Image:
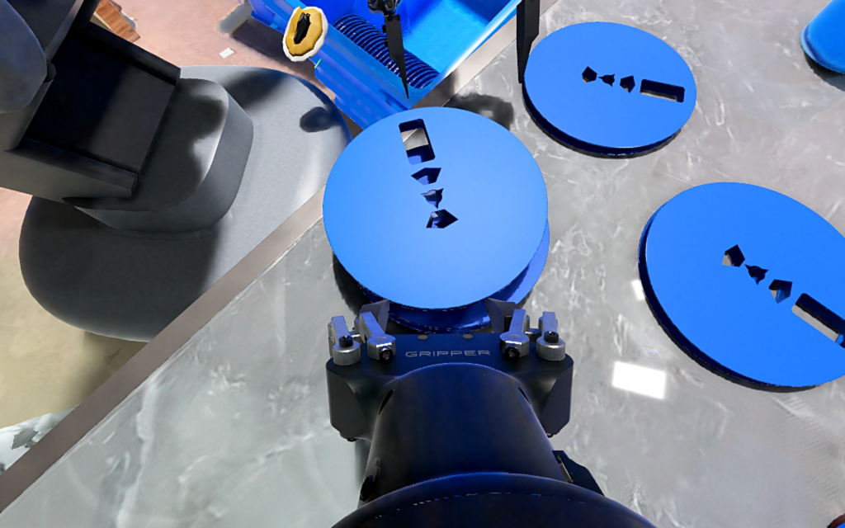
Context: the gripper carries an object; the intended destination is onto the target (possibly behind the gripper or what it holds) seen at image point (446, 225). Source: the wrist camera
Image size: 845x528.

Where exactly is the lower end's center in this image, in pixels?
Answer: [433, 204]

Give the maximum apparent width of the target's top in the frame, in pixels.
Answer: 204 px

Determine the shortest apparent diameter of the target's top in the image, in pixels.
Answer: 185 px

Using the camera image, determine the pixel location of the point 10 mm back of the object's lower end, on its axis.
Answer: [433, 198]

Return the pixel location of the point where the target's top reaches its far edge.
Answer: [448, 142]

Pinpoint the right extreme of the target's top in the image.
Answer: [549, 228]

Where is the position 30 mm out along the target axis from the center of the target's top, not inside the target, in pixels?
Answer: [447, 209]

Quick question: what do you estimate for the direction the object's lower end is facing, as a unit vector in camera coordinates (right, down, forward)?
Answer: [0.04, 0.29, 0.95]

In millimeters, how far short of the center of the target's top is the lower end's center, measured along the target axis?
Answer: 19.8 mm

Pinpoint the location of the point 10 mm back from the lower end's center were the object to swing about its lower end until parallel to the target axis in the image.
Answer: [433, 197]

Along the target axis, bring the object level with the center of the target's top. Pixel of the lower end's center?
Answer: [433, 215]

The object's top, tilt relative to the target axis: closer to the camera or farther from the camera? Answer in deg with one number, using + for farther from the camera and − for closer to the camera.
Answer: -1.5

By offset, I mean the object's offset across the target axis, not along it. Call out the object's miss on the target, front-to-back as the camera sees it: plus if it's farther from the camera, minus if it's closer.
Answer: +10.1 mm

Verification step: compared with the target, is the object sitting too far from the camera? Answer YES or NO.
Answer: YES

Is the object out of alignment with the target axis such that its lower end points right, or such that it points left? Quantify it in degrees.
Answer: Left, 0.2 degrees
